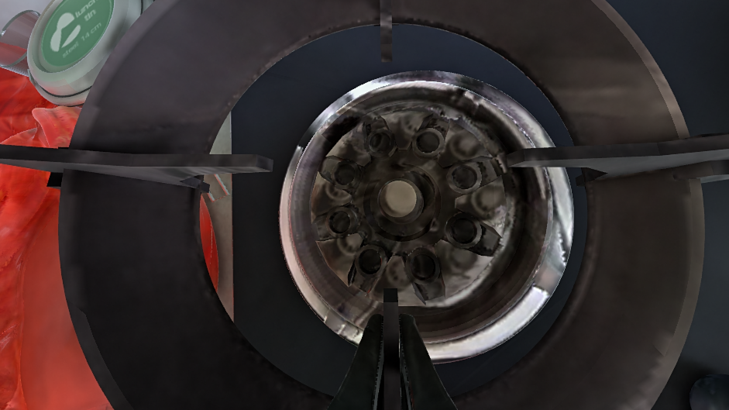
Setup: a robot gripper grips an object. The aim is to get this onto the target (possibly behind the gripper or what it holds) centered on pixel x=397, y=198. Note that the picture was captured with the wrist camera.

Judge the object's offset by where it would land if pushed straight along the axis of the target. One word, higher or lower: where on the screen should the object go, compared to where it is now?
lower
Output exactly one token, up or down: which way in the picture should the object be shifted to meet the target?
down
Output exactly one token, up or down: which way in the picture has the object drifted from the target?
up
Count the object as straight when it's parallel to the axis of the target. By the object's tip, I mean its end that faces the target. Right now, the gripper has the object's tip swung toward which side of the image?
Left
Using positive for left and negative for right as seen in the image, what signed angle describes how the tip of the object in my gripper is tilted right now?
10°
